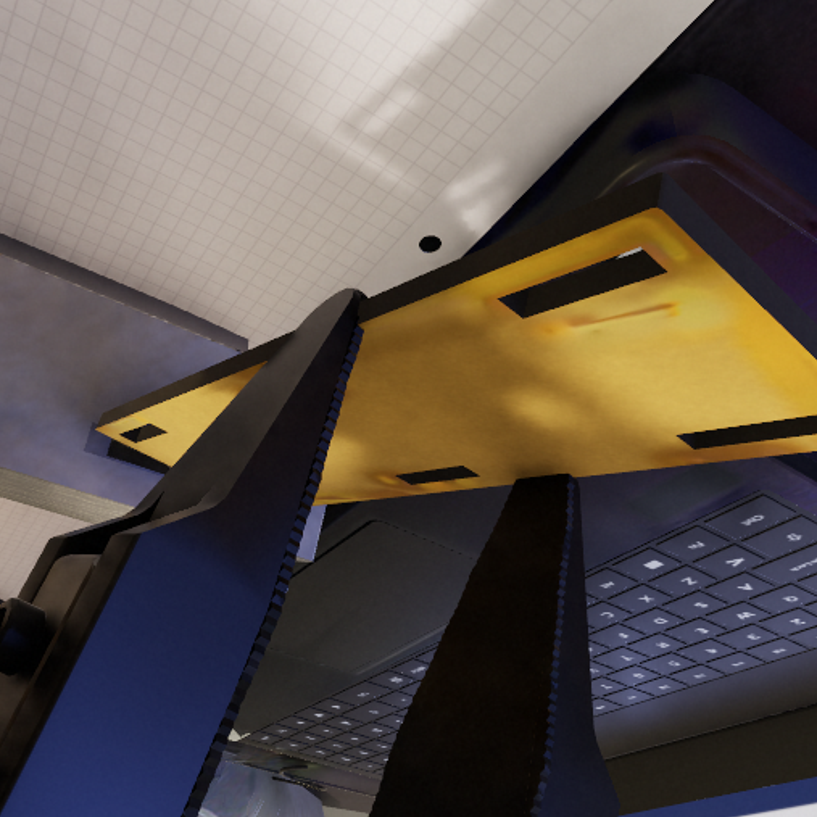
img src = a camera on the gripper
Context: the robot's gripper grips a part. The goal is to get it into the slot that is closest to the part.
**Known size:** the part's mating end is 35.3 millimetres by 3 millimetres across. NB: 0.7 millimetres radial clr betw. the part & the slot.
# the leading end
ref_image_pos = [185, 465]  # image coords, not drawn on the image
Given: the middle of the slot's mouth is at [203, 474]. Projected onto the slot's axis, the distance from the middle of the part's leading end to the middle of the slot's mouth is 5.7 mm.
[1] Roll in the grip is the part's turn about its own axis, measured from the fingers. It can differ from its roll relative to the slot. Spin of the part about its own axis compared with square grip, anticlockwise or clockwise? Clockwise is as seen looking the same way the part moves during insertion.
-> anticlockwise

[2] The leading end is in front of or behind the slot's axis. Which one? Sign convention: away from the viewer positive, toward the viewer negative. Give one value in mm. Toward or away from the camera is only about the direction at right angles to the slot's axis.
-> -5.0

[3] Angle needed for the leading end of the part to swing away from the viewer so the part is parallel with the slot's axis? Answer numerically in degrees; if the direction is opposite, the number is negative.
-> 7.6

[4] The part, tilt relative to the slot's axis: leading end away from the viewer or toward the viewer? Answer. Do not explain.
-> toward

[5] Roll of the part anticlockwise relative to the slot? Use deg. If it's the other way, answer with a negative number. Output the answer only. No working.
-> -6.4

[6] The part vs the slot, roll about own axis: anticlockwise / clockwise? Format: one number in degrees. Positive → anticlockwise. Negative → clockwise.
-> -6.4

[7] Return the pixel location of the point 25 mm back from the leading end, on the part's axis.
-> [258, 448]

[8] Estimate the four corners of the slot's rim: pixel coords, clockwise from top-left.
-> [113, 432], [290, 492], [285, 513], [106, 455]

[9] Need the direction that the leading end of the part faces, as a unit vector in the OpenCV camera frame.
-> [-0.56, 0.15, 0.81]

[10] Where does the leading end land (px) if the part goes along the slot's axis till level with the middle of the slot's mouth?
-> [175, 467]
